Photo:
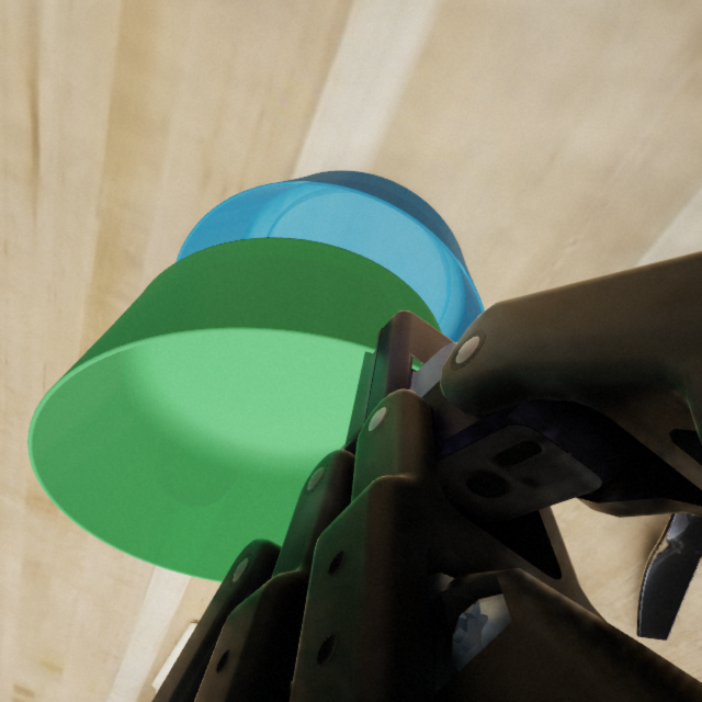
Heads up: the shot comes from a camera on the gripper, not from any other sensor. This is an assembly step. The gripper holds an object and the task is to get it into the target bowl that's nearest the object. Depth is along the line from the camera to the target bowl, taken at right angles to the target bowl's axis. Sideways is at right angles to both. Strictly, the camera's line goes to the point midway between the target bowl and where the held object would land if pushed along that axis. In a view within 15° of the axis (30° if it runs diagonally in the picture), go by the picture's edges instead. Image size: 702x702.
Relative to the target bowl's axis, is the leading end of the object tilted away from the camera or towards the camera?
towards
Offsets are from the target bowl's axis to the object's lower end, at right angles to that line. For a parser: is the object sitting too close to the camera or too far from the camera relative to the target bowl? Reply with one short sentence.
It is too close to the camera.
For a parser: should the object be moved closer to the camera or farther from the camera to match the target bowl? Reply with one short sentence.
It should be moved farther from the camera.
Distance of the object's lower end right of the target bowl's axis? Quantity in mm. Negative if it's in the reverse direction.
-6.6
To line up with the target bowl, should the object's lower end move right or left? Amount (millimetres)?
6.6 mm right
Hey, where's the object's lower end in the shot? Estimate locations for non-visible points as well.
(289, 360)
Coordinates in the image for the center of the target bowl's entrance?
(322, 341)
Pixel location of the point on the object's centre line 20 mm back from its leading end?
(283, 411)
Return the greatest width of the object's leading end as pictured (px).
310
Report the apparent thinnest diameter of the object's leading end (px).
211
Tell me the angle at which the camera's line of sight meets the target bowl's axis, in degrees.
38.2
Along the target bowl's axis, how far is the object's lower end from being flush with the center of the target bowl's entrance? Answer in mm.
29.6 mm
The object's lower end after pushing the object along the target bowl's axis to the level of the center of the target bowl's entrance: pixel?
(317, 313)
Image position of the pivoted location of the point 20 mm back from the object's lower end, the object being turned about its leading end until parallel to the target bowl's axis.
(267, 400)
